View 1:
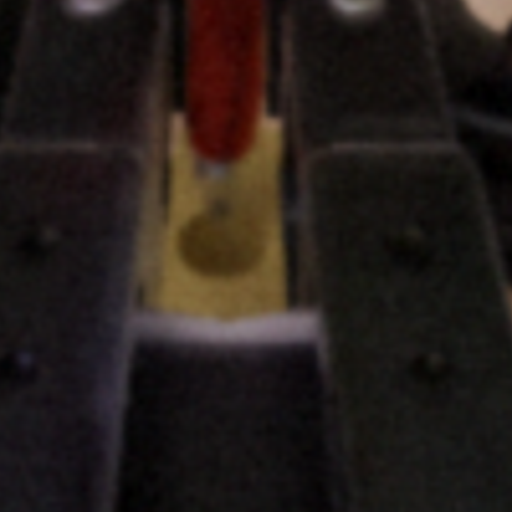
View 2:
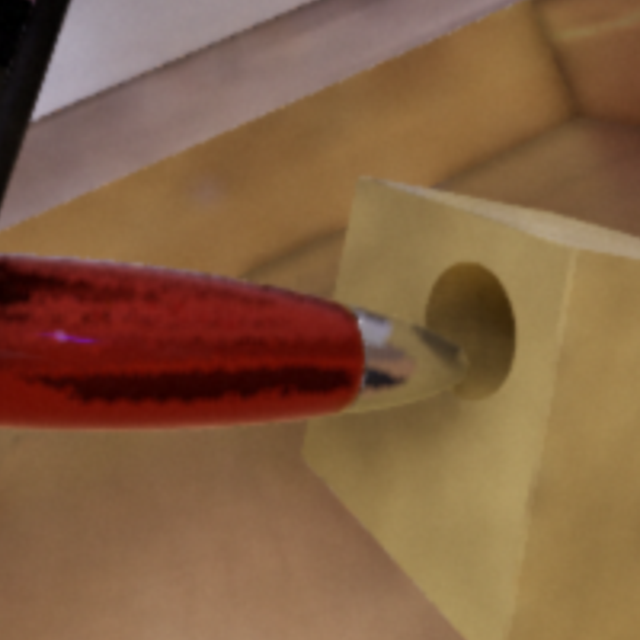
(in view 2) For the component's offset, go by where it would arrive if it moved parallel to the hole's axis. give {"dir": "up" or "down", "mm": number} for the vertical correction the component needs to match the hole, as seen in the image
{"dir": "up", "mm": 3}
